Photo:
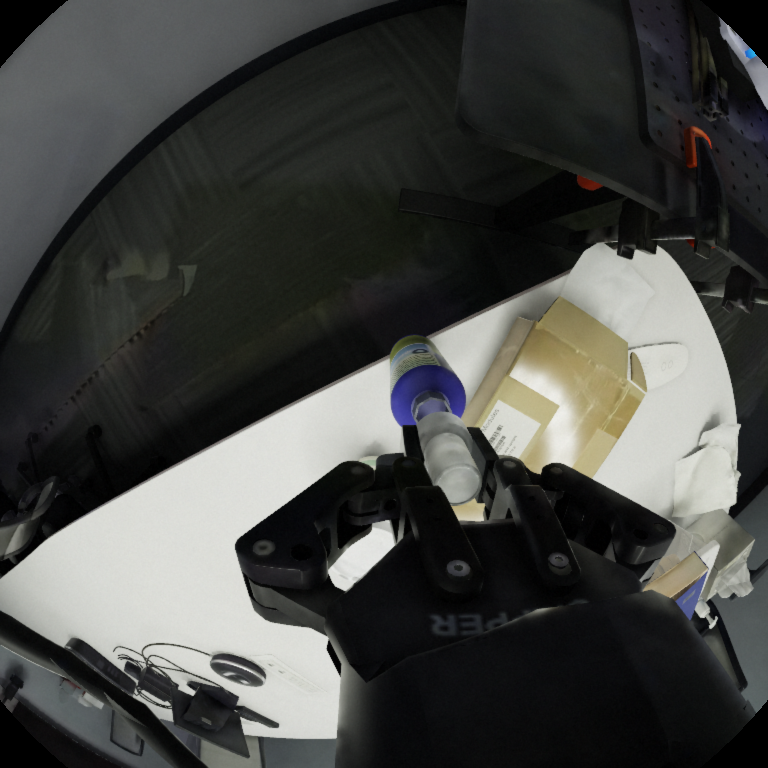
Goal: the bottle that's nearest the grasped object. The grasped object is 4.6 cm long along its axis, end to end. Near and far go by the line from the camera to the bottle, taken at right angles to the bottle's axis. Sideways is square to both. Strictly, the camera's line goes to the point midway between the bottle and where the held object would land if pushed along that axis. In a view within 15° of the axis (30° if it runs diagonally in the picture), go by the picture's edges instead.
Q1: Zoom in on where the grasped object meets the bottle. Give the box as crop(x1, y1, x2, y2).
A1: crop(340, 360, 500, 520)
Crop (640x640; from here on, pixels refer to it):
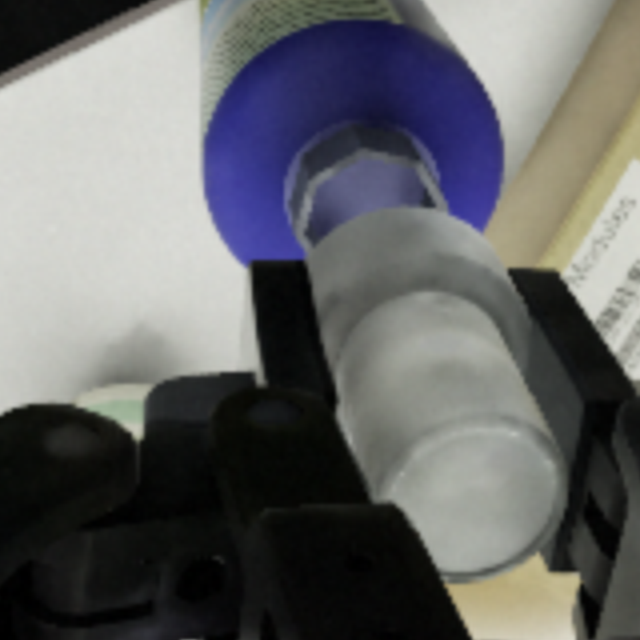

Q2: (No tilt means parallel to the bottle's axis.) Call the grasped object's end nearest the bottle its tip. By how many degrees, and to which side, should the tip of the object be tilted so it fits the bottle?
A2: 2° to the right

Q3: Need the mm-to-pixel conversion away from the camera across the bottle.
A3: 6.1

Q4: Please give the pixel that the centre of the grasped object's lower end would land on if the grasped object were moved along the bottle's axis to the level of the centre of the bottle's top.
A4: x=363, y=209

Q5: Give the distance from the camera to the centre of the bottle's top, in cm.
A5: 20.6 cm

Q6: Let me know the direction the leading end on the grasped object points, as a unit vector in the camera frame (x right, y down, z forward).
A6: [-0.01, -0.25, 0.97]

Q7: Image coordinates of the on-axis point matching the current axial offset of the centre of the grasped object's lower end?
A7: x=408, y=328

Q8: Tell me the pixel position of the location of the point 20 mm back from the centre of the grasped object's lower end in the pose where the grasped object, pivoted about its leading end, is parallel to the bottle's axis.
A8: x=424, y=392

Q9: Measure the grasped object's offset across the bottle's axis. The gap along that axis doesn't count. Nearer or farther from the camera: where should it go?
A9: farther

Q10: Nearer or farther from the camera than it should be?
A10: nearer

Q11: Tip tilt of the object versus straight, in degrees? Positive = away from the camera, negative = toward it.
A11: +2°

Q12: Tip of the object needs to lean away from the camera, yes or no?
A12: No

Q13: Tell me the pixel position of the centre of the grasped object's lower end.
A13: x=398, y=314

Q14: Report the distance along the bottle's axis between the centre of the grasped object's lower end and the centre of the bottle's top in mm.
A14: 35.3 mm

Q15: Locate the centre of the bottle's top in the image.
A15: x=372, y=222
